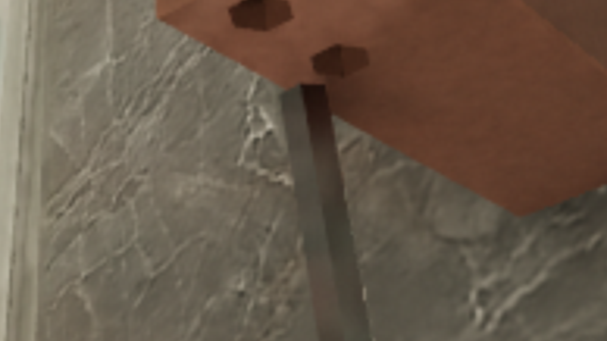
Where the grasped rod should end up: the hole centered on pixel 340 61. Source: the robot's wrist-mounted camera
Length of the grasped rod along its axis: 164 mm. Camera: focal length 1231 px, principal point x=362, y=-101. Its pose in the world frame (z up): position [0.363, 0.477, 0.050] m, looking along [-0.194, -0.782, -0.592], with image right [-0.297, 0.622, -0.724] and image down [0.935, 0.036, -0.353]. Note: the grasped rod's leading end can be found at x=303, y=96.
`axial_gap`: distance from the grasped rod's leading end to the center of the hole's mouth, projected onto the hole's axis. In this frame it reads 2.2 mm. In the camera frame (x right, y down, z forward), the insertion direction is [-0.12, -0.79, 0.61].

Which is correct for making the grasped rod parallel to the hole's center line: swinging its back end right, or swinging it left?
left

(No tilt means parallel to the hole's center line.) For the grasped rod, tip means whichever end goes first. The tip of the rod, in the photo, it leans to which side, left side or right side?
left

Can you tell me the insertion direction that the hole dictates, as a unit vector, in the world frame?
[-0.82, -0.58, 0.00]

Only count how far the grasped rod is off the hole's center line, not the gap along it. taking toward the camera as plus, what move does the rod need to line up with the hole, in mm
+2 mm

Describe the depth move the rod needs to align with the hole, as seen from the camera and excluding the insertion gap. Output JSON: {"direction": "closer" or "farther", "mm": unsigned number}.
{"direction": "closer", "mm": 2}
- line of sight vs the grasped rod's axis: 60.2°

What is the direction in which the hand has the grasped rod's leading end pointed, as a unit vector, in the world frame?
[-0.78, -0.62, 0.04]
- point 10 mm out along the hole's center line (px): x=351, y=154
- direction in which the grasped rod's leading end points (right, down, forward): [-0.18, -0.77, 0.62]

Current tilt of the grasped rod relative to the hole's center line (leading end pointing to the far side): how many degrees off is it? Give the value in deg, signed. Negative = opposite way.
1.0

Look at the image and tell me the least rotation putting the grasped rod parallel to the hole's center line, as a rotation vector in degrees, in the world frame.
[1, -2, -3]
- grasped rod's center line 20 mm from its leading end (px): x=338, y=293
